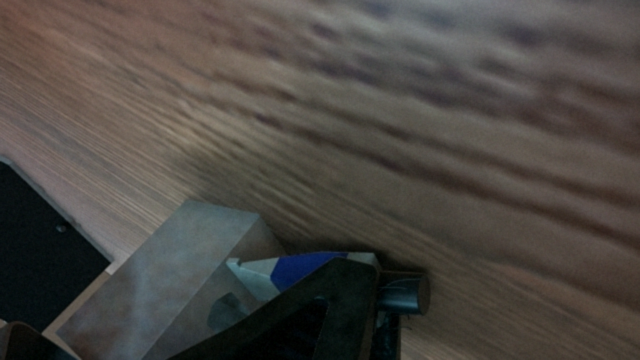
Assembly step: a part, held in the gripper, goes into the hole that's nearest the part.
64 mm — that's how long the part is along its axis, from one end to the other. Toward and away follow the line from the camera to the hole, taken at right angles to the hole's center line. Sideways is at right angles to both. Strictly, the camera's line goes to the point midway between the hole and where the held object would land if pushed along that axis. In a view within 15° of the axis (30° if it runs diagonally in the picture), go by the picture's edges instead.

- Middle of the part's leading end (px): (243, 280)
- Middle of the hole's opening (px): (232, 321)
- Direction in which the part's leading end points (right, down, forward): [-0.85, 0.07, 0.53]
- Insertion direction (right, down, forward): [-0.75, -0.08, 0.65]
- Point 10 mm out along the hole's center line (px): (250, 330)
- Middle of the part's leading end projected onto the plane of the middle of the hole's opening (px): (239, 278)
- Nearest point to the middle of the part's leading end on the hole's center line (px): (236, 323)
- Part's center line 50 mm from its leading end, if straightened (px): (361, 325)

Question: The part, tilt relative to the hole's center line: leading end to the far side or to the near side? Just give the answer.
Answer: Near side

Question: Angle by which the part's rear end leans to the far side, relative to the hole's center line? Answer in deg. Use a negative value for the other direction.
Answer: 4

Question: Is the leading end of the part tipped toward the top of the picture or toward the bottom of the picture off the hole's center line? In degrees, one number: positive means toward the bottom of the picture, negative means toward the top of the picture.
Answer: 12
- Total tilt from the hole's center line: 13 deg
